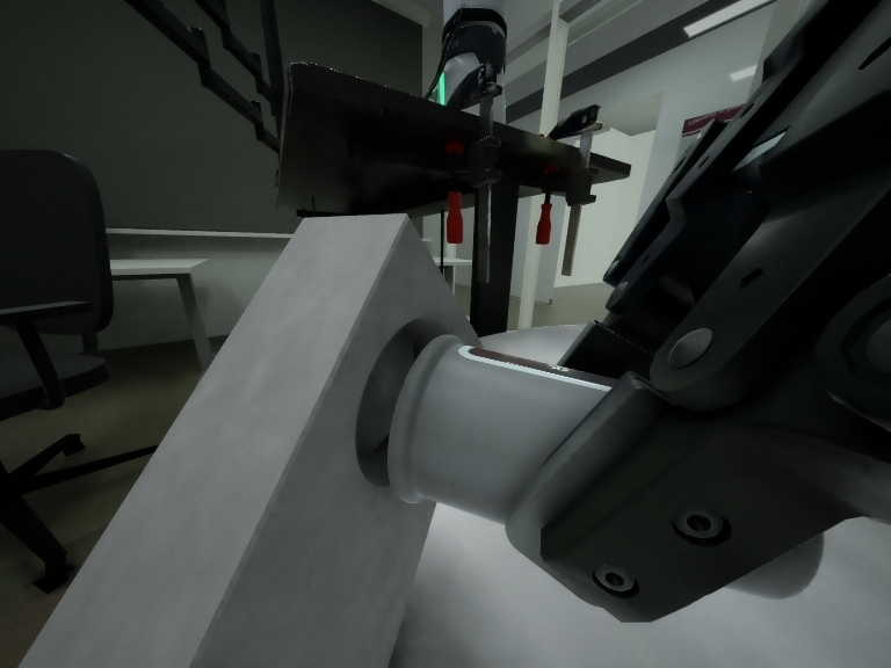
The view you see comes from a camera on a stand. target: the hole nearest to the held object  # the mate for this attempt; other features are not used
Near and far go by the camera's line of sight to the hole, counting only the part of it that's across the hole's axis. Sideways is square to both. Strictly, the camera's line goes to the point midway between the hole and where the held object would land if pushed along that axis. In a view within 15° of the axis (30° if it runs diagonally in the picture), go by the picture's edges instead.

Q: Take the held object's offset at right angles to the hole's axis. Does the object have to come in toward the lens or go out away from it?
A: in
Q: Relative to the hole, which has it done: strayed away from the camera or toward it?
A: away
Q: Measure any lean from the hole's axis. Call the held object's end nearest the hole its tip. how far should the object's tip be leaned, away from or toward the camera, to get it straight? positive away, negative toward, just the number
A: +3°
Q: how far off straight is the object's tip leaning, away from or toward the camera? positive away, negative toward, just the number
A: -3°
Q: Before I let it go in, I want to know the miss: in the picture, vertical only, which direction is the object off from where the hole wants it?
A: Down
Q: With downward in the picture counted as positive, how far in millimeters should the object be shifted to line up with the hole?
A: -2.1 mm
